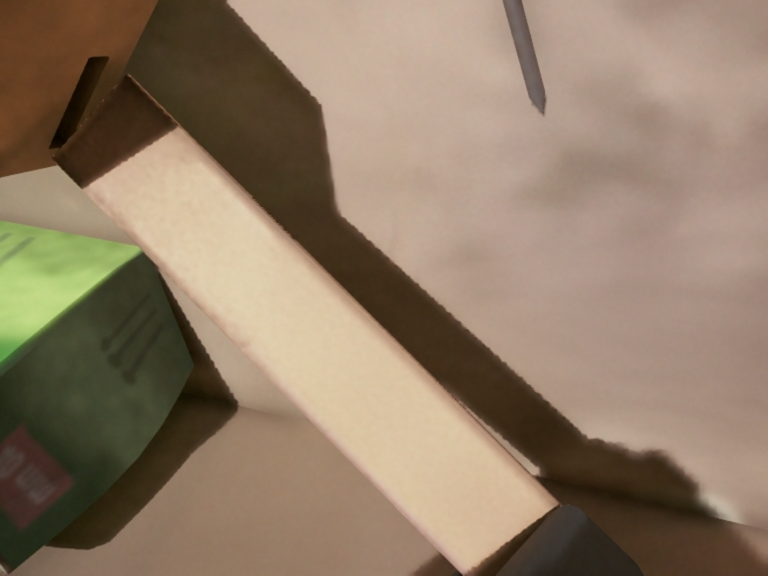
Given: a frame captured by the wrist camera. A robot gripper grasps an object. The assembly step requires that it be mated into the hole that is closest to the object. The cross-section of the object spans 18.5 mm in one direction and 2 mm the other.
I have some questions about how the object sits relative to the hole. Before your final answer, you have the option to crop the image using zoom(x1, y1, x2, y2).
zoom(0, 0, 440, 440)
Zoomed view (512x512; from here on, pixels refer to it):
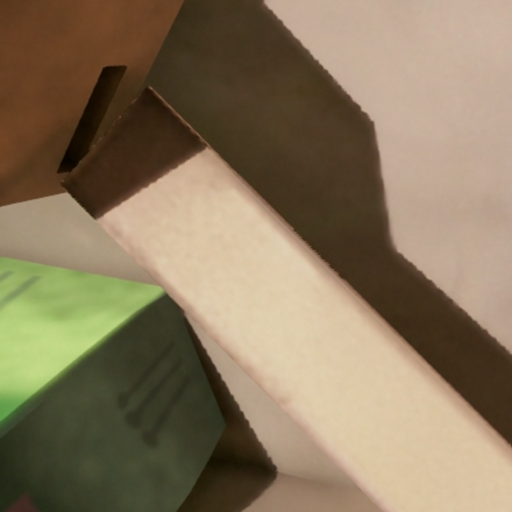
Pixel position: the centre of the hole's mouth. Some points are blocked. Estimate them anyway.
(90, 122)
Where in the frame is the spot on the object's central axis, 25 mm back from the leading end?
(231, 262)
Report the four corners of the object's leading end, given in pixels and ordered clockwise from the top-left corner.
(146, 84), (154, 89), (67, 186), (58, 184)
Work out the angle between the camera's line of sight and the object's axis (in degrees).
57.9°
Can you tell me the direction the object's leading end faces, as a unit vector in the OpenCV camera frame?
[-0.71, -0.70, 0.04]
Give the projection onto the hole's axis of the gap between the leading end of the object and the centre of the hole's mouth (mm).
3.1 mm
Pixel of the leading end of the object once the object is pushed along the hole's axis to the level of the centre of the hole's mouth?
(91, 120)
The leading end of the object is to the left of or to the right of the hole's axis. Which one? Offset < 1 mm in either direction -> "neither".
neither
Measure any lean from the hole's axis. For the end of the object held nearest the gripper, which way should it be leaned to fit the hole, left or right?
left
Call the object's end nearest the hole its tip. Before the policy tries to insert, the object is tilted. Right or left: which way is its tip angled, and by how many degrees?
Left, 3.4 degrees
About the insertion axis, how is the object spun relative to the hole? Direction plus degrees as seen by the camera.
CW 28.8°
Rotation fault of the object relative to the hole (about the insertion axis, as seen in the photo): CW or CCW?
CW
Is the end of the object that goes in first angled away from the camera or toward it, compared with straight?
away
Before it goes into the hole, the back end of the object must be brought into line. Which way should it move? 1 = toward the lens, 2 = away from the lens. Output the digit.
2
